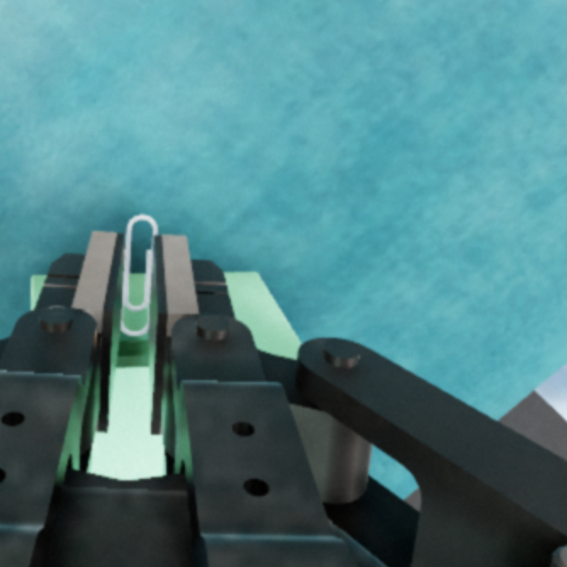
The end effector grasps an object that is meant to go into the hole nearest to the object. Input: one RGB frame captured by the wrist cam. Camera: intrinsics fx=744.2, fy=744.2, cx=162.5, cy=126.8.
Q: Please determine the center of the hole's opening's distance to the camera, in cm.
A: 16.3 cm

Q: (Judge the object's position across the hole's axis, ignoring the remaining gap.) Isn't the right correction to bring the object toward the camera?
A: Yes

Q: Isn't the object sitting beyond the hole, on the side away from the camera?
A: Yes

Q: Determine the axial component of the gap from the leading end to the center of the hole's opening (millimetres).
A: 1

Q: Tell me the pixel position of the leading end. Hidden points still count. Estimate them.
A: (134, 335)

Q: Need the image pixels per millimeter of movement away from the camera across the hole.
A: 2.6

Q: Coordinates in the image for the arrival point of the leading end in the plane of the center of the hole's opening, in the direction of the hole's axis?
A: (134, 338)

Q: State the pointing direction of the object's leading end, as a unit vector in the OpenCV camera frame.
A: [-0.06, 0.96, 0.27]

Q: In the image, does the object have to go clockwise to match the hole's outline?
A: No.

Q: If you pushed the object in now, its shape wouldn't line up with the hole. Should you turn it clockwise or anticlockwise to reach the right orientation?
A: Turn it anticlockwise.

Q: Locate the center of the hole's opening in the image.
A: (135, 347)

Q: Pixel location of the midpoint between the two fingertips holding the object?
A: (136, 291)

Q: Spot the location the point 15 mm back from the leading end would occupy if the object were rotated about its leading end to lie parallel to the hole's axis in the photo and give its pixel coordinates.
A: (138, 272)
